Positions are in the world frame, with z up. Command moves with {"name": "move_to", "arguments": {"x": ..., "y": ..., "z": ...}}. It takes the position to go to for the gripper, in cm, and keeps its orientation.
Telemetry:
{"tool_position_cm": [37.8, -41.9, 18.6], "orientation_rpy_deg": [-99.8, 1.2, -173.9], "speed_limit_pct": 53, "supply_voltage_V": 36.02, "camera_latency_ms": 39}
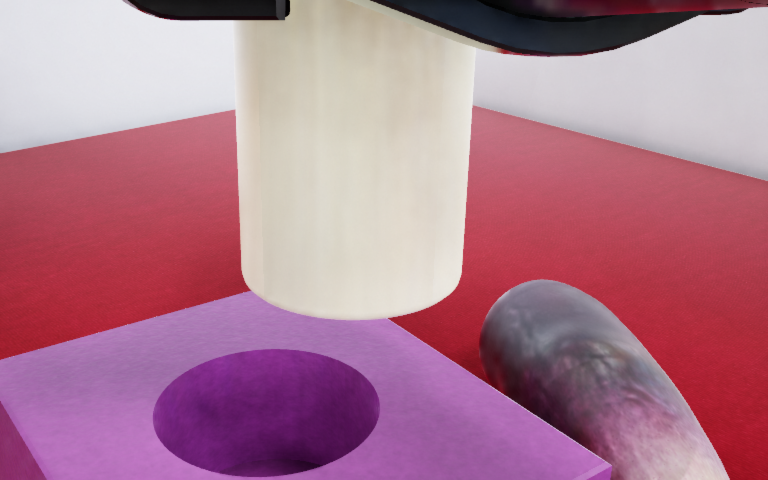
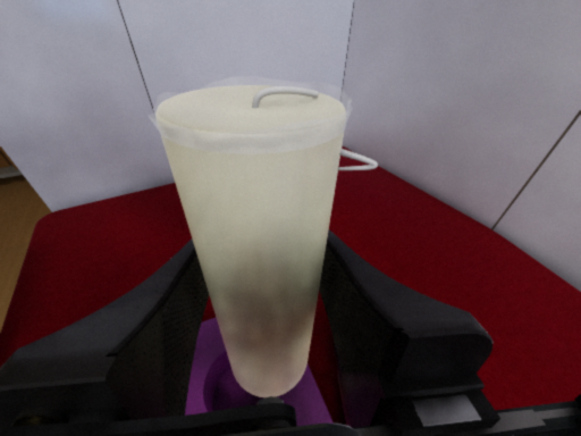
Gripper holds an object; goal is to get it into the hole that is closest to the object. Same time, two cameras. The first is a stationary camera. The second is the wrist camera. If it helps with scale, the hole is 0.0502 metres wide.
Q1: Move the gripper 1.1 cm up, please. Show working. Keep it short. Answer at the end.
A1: Now at [37.8, -41.9, 18.6]
Move by [0.0, 0.0, 1.1]
x: 37.8 + 0.0 = 37.8
y: -41.9 + 0.0 = -41.9
z: 18.6 + 1.1 = 19.7
Answer: {"name": "move_to", "arguments": {"x": 37.8, "y": -41.9, "z": 19.7}}
